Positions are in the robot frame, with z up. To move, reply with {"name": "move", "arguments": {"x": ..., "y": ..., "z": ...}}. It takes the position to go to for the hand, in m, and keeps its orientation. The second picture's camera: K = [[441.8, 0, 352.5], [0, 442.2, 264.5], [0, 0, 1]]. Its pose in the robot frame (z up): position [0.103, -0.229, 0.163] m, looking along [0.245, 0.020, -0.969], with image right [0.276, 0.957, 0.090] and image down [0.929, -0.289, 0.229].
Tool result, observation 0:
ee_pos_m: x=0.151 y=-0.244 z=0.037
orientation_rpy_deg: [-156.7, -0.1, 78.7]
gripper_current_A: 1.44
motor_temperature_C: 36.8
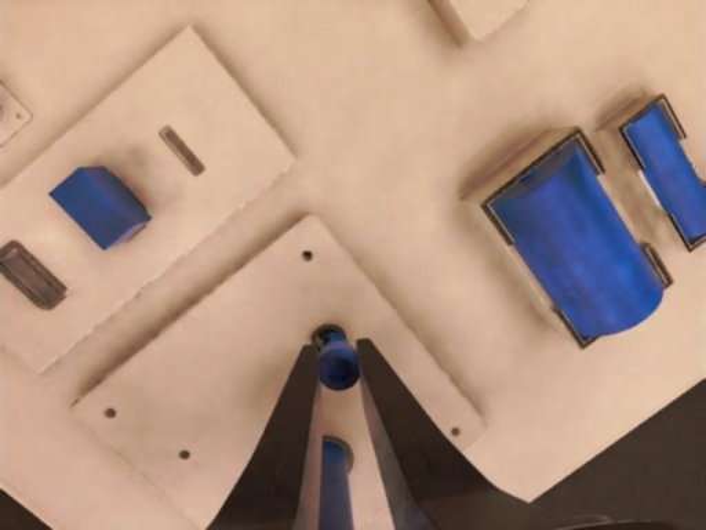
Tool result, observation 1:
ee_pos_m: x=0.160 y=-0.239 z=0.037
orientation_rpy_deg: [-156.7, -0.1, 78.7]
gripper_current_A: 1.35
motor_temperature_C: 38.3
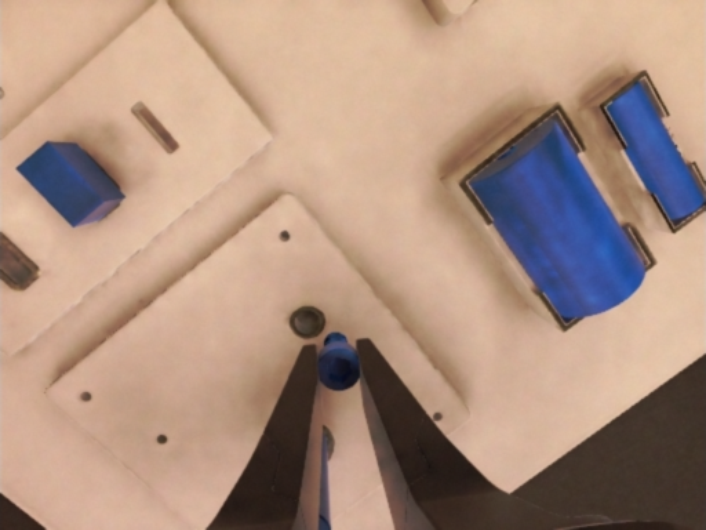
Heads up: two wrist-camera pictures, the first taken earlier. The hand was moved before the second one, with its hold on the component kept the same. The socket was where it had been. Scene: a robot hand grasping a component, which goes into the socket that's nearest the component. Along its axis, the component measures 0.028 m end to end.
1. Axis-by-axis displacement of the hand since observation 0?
x=0.009 y=0.005 z=0.000

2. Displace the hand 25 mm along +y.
{"name": "move", "arguments": {"x": 0.160, "y": -0.214, "z": 0.037}}
